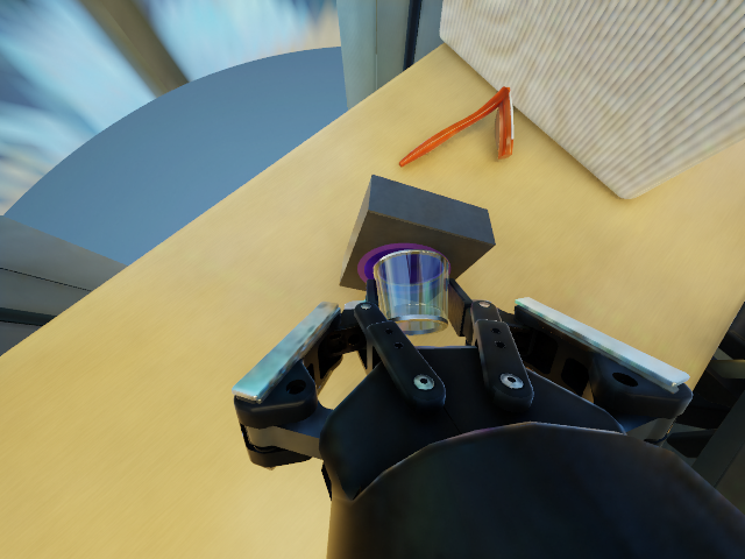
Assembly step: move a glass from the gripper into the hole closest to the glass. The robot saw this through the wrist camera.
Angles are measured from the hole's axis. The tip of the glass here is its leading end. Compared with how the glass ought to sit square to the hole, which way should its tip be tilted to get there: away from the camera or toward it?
Away from the camera
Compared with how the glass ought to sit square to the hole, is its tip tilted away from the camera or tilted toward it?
Toward it
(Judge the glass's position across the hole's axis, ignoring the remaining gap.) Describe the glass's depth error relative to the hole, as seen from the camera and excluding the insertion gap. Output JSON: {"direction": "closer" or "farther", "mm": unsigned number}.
{"direction": "closer", "mm": 9.0}
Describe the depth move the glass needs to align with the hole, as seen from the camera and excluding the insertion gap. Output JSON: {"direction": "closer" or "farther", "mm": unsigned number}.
{"direction": "farther", "mm": 9.0}
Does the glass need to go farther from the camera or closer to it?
Farther from the camera, by 9.0 mm.
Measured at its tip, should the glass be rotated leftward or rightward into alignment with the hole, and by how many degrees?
Rightward, 4°
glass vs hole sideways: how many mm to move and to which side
4.8 mm, left
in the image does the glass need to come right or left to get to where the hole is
left
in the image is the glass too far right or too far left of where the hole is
too far right
